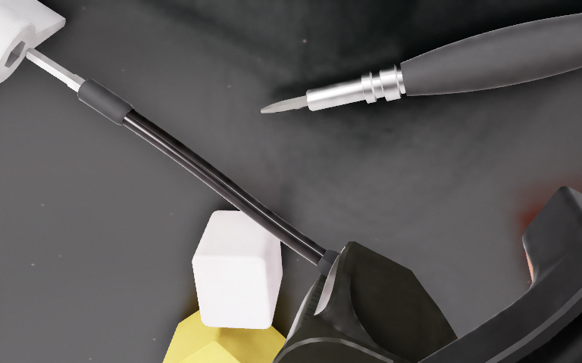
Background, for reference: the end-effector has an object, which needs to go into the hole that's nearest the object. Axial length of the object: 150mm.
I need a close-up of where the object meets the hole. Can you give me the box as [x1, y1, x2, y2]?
[0, 0, 170, 170]
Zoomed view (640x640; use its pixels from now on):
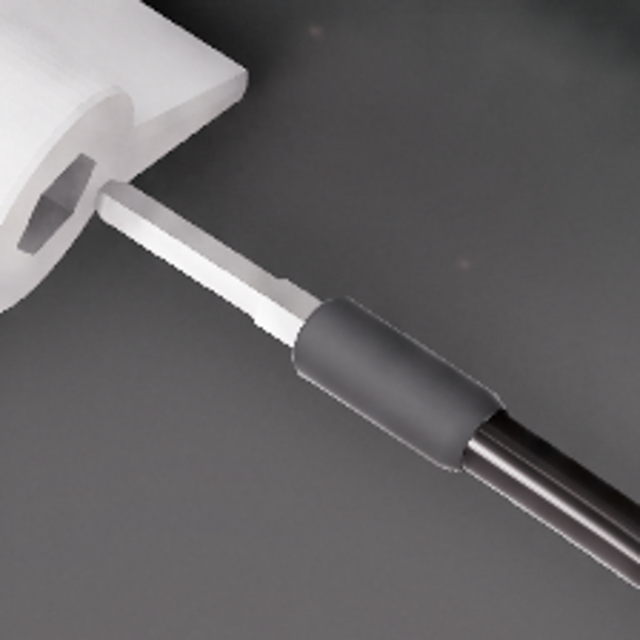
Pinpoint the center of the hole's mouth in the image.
(57, 204)
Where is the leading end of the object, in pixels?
(105, 193)
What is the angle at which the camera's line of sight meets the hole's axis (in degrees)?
75.5 deg
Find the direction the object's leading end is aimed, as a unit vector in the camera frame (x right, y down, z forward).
[-0.83, -0.55, 0.06]
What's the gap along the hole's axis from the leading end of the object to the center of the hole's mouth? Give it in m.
0.0023 m
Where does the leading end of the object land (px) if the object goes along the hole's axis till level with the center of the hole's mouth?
(78, 177)
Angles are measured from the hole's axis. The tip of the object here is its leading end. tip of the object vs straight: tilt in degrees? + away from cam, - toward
+14.0°
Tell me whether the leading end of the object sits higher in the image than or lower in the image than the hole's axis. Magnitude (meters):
Higher, 0.0027 m
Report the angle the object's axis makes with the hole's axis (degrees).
14.1 deg
